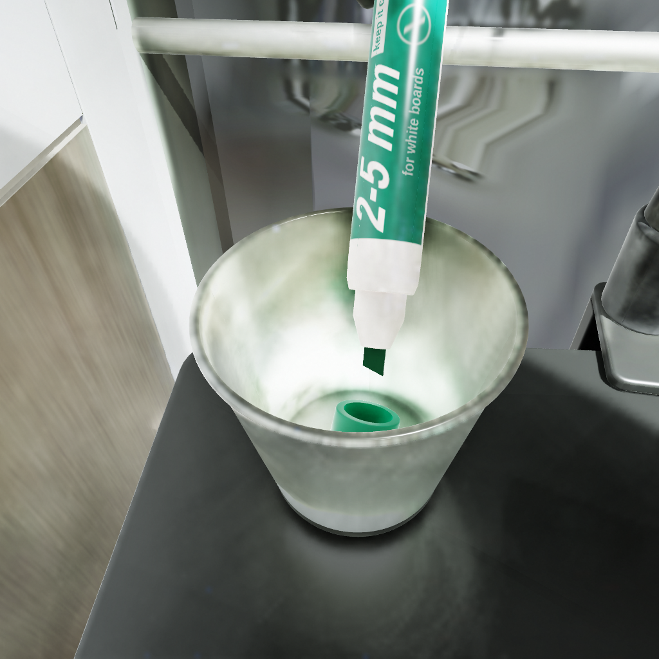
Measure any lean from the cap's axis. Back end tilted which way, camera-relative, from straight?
Away from the camera.

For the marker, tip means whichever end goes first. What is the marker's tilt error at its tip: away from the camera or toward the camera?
The tip is off by 9.0° toward the camera.

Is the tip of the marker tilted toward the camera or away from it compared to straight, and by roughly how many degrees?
Toward the camera, 9.0°

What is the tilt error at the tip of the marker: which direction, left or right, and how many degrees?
Right, 6.5°

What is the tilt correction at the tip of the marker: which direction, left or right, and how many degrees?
Left, 6.5°

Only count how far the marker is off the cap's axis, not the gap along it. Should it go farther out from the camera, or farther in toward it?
Farther out from the camera, 4.8 mm.

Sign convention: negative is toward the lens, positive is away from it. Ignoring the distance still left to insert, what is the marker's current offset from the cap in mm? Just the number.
-4.8
